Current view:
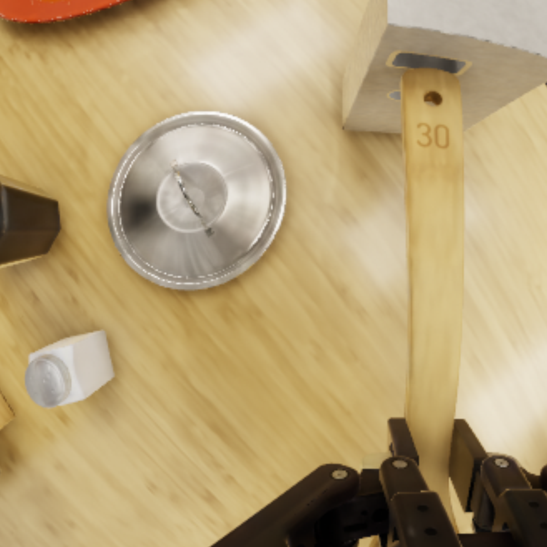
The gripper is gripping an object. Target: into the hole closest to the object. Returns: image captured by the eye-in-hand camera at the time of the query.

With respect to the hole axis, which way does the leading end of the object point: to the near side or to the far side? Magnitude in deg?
8° to the far side

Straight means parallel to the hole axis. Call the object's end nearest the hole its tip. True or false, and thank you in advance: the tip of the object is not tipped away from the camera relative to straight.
False

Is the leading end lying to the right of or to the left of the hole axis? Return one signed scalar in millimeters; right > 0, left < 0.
0.0

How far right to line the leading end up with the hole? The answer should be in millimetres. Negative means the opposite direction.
0.0

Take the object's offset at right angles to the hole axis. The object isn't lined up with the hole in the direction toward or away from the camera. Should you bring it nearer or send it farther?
Nearer

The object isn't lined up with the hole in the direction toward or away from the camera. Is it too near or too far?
Too far

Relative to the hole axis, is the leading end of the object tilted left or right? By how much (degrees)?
1° left

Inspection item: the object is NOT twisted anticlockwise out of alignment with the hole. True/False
False

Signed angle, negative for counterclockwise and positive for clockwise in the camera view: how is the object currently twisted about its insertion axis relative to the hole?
-7°
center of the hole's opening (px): (428, 63)
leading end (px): (429, 71)
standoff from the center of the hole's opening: 2.5 mm
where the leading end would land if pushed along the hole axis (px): (428, 66)
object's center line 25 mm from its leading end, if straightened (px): (430, 122)
